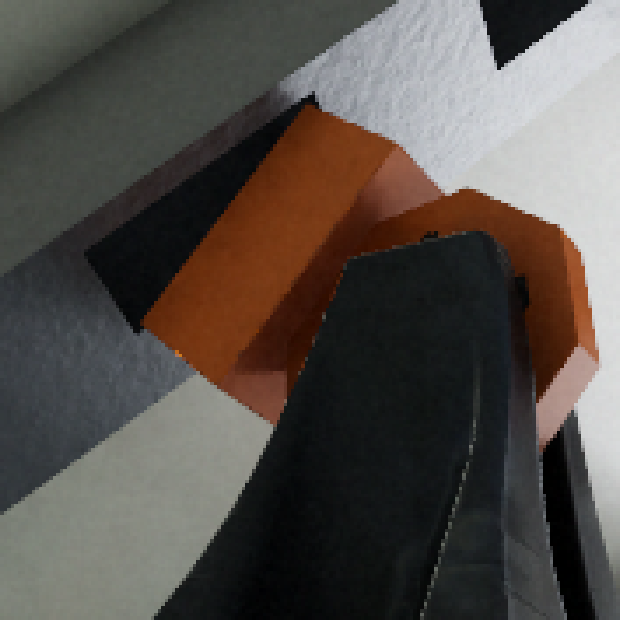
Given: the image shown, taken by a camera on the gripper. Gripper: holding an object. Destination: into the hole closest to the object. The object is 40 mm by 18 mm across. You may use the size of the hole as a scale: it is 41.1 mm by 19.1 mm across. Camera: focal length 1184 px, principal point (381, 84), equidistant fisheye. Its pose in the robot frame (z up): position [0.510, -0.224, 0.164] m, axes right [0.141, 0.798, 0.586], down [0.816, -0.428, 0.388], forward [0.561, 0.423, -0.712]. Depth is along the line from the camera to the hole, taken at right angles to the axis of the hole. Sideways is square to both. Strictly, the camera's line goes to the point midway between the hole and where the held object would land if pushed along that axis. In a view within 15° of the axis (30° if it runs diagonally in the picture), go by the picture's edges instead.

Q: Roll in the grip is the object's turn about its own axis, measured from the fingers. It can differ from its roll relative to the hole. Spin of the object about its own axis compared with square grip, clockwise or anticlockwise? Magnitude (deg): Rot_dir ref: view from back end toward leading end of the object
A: 1 degree anticlockwise

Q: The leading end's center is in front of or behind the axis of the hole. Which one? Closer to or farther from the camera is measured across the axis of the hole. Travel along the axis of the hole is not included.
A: Behind

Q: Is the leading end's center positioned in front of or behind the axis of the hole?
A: Behind

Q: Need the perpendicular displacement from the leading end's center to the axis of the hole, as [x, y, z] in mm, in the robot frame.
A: [-4.2, -2.5, 0.0]

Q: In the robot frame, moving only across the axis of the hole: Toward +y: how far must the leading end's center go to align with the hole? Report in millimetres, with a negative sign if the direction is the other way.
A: -2.5

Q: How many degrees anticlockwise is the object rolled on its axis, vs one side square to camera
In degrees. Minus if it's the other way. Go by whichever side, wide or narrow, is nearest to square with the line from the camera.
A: -7

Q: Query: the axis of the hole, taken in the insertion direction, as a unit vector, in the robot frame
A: [0.00, 0.00, -1.00]

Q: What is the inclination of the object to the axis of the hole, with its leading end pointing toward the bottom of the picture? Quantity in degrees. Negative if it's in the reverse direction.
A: 7

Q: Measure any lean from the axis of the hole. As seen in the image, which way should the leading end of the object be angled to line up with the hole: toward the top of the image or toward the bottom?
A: top

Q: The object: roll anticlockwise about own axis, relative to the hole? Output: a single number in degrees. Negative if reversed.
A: 16

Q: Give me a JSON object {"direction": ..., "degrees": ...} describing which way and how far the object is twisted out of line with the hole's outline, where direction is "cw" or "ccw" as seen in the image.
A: {"direction": "ccw", "degrees": 16}

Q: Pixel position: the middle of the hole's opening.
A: (223, 214)

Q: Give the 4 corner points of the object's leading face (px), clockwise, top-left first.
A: (306, 102), (371, 169), (216, 377), (138, 322)

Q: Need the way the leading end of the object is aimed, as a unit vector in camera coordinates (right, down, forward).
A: [-0.62, -0.23, 0.75]

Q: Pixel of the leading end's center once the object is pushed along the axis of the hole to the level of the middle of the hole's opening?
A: (243, 228)

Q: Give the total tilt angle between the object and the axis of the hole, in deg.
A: 9
